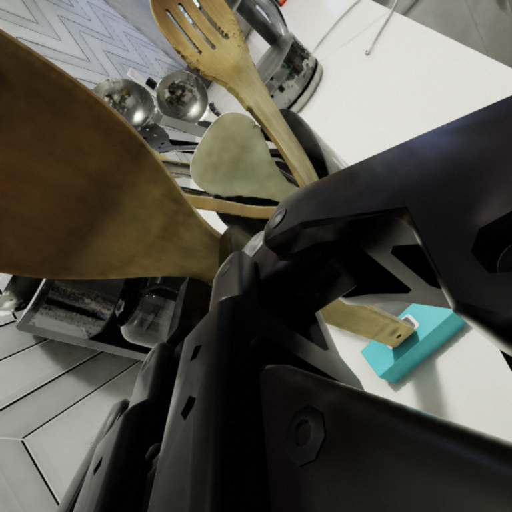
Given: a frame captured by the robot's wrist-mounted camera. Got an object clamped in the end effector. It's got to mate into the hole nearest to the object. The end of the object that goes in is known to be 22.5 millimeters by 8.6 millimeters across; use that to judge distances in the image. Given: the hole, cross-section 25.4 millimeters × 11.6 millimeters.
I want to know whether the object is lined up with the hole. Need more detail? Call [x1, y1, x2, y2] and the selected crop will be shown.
[340, 260, 450, 370]
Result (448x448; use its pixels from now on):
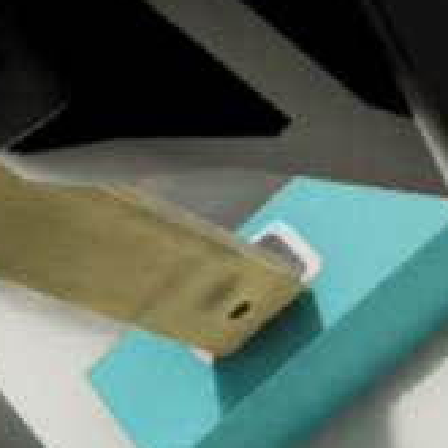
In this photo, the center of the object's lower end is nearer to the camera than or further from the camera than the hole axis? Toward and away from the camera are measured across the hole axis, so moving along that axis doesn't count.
nearer
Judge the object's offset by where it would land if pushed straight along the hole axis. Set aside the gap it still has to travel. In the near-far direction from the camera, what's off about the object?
It's too near the camera.
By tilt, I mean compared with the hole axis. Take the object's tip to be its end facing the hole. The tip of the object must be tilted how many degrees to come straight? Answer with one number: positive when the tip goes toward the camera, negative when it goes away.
+6°
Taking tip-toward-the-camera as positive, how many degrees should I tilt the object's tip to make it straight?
6 degrees
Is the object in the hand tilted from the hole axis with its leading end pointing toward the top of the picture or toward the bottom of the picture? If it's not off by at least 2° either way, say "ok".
up
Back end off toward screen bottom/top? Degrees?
Toward screen bottom, 3°
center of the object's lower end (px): (254, 307)
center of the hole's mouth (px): (242, 290)
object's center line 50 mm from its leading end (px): (137, 257)
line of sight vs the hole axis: 29°
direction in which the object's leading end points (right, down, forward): [0.71, 0.34, 0.62]
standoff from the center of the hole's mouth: 1 mm
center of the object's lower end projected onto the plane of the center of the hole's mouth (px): (257, 309)
